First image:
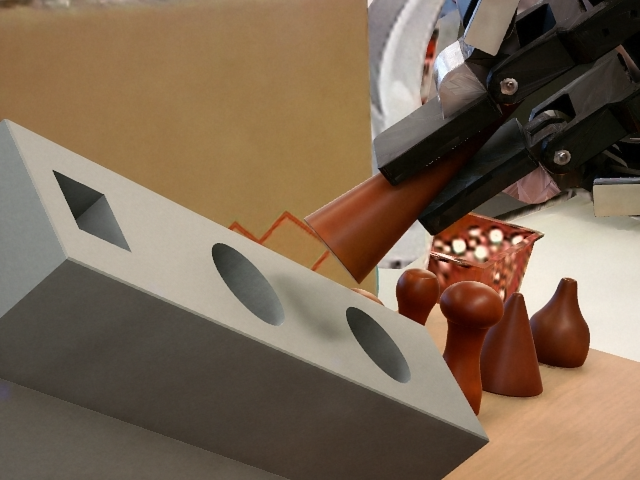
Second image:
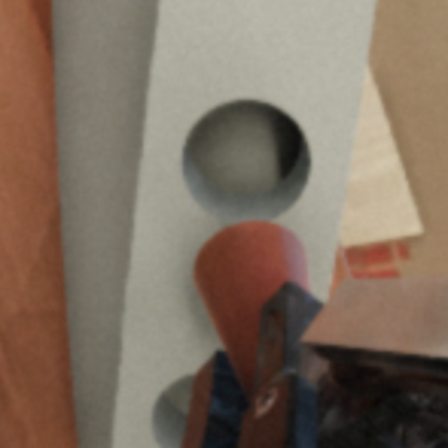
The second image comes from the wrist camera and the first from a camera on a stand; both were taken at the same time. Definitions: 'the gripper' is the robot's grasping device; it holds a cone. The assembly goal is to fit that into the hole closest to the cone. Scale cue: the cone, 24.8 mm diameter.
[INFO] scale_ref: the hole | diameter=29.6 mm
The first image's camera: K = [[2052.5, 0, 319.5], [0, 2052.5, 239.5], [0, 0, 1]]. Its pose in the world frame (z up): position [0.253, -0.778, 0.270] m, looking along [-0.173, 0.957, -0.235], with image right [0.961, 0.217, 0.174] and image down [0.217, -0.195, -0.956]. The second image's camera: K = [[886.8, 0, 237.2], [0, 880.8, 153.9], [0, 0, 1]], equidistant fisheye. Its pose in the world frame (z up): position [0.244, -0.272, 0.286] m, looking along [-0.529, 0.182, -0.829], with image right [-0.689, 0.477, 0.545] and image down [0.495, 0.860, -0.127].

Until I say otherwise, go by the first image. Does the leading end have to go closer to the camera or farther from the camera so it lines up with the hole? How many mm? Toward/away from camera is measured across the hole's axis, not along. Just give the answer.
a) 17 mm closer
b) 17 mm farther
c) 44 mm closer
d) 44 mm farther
a

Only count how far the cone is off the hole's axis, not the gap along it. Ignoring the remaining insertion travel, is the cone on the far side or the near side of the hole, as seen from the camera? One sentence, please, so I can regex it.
It is on the far side.

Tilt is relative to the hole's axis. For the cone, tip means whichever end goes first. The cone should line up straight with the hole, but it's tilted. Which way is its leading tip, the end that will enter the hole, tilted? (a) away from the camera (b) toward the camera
b

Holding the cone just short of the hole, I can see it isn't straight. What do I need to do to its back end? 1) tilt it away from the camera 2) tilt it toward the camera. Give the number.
2

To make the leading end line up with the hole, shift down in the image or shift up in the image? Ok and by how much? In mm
Up, 8 mm

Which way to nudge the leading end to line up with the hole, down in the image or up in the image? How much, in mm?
Up, 8 mm

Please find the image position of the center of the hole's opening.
(248, 284)

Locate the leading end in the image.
(331, 251)

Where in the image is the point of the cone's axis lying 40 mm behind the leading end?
(437, 162)

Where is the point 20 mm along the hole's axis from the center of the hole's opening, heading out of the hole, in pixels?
(299, 240)

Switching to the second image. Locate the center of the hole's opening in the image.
(246, 163)

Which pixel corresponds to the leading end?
(250, 268)

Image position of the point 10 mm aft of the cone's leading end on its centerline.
(258, 296)

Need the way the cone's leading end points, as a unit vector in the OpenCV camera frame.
[-0.15, -0.47, 0.87]

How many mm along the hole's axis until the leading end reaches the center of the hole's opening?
19 mm

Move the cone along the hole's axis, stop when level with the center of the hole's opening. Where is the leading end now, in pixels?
(249, 241)

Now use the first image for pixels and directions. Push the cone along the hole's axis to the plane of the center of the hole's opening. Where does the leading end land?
(281, 293)

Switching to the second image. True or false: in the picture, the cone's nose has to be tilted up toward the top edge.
False

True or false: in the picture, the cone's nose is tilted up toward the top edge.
True
